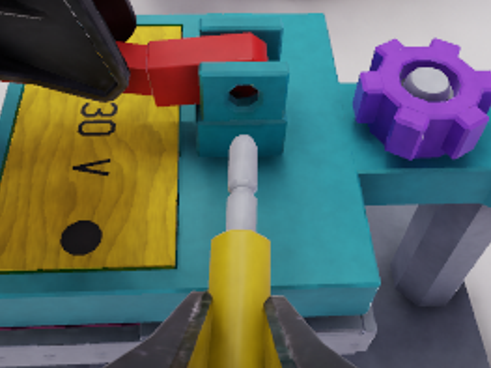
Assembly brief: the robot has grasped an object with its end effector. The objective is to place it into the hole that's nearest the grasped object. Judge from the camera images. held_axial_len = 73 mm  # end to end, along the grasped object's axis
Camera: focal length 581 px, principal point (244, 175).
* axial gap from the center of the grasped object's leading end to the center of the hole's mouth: 21.0 mm
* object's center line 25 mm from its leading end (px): (241, 213)
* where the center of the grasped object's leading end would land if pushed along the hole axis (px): (241, 88)
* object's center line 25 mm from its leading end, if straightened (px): (246, 210)
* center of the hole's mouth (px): (243, 98)
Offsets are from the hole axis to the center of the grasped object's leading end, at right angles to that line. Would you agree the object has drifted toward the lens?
Yes
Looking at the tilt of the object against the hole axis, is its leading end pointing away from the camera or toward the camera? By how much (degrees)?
toward, 3 deg
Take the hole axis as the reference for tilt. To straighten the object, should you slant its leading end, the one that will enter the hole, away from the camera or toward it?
away
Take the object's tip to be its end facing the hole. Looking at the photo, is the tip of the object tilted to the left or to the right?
To the right.
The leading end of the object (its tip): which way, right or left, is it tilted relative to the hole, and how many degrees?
Right, 3°
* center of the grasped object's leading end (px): (243, 139)
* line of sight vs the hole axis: 46 deg
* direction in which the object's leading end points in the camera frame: [0.02, -0.83, 0.56]
